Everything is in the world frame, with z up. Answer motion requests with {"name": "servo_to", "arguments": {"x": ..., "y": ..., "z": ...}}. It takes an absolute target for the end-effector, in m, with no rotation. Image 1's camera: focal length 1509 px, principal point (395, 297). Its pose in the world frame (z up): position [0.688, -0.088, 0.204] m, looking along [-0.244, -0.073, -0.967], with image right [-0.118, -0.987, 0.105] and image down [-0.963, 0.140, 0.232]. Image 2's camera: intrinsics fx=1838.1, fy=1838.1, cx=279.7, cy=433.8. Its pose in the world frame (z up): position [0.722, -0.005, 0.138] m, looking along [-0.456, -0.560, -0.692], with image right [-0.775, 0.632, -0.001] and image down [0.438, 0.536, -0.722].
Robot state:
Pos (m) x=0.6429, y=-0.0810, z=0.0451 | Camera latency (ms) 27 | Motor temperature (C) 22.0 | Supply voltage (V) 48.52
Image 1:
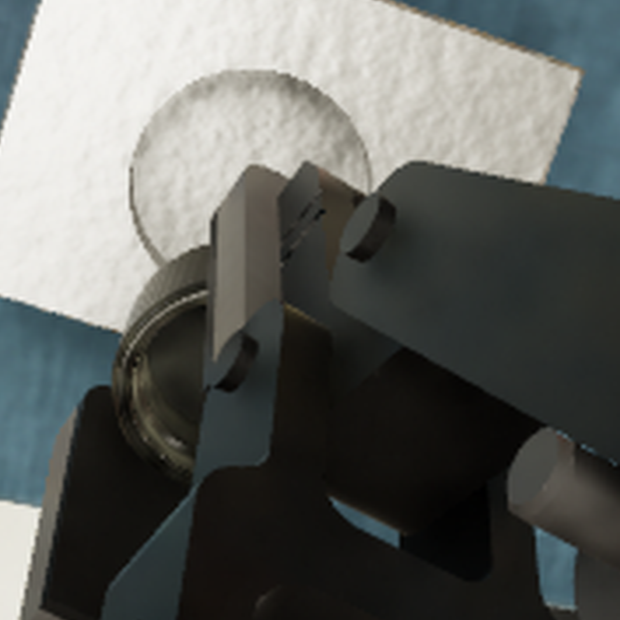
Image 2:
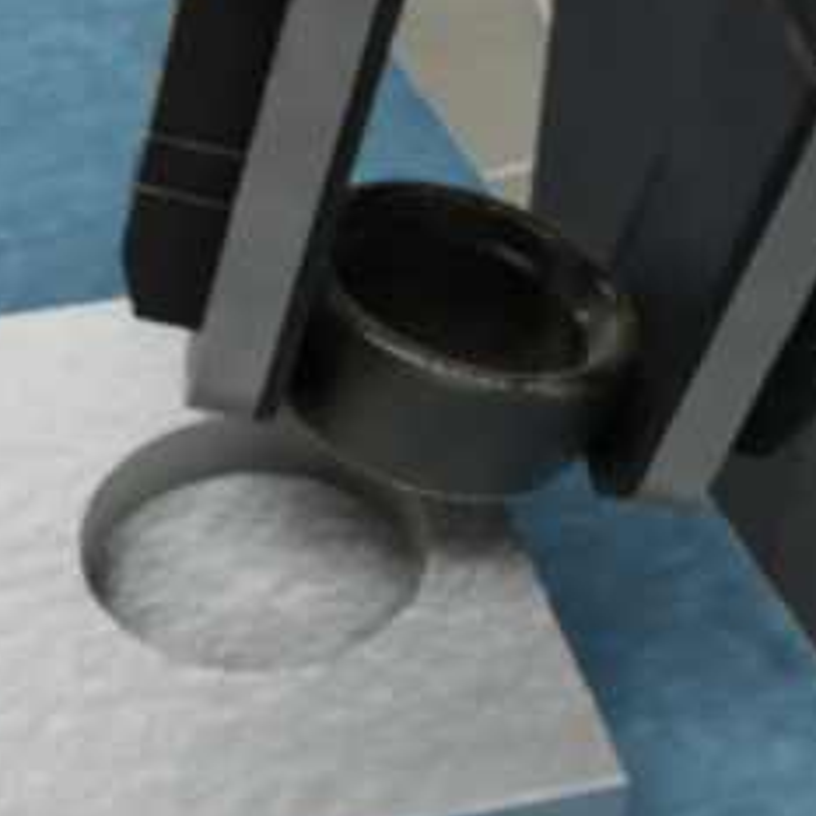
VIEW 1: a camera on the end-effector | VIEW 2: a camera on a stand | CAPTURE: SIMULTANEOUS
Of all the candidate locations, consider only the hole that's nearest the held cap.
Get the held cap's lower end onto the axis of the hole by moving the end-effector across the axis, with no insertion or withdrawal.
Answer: {"name": "servo_to", "arguments": {"x": 0.6583, "y": -0.0839, "z": 0.0451}}
